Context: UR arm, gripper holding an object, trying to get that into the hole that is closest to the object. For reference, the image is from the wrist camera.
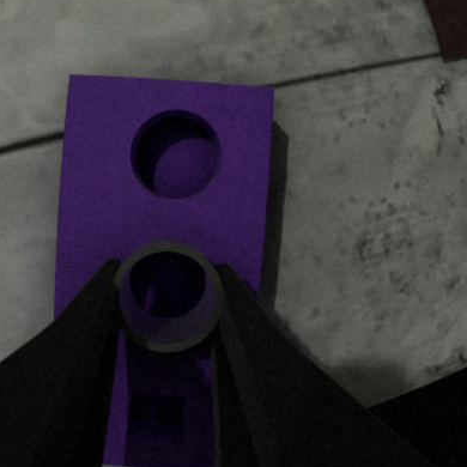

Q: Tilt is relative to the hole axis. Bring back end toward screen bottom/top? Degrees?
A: Toward screen bottom, 4°
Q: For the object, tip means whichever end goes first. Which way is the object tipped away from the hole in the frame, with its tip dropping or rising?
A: dropping
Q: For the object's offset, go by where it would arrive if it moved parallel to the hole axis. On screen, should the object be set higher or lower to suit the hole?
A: lower
